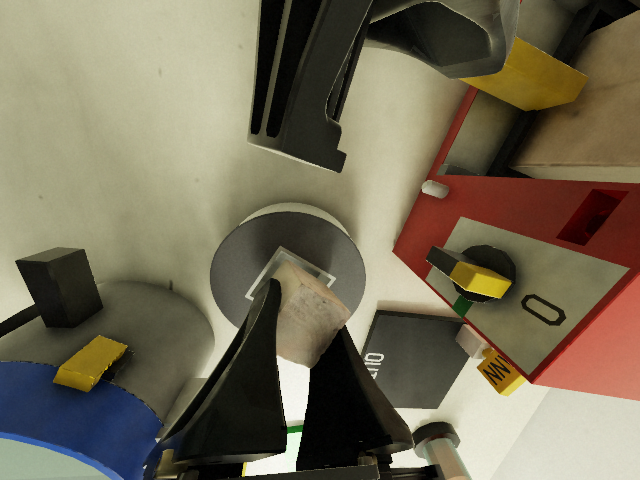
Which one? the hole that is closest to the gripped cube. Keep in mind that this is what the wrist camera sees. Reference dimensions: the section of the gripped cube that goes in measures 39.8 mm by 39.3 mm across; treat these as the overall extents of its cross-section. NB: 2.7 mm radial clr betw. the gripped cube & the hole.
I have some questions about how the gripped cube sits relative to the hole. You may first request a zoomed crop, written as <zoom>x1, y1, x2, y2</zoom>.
<zoom>200, 210, 350, 360</zoom>
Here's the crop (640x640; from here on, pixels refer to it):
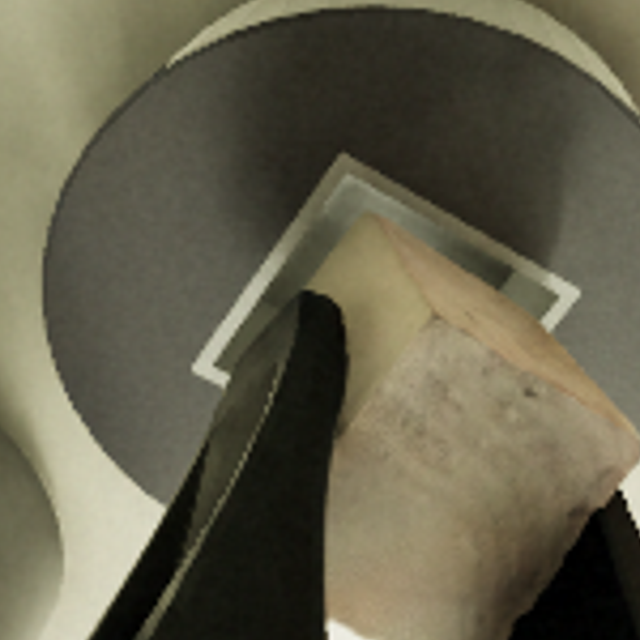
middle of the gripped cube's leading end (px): [384, 357]
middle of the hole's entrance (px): [386, 330]
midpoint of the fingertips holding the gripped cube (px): [419, 380]
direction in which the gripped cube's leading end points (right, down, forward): [-0.36, -0.21, 0.91]
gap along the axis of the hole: 0.0080 m
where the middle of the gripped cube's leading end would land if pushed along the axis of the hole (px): [387, 330]
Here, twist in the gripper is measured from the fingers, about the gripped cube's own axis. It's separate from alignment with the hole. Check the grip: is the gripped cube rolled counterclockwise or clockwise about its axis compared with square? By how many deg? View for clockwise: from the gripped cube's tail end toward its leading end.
clockwise, 6 deg
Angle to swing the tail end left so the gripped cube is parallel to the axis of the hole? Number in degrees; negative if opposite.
15
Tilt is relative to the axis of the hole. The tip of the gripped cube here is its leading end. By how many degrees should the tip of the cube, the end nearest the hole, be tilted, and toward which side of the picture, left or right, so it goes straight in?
15° to the right
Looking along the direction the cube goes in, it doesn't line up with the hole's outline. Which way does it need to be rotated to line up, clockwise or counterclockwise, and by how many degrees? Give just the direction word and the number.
counterclockwise 7
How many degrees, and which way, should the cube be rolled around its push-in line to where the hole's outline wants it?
7° counterclockwise.
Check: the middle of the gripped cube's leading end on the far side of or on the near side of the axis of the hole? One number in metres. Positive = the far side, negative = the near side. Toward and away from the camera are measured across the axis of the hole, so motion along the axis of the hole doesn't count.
-0.0001
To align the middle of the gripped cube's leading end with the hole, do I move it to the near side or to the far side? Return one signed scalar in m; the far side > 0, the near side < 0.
0.0001
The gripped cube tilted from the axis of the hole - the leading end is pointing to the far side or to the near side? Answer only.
far side
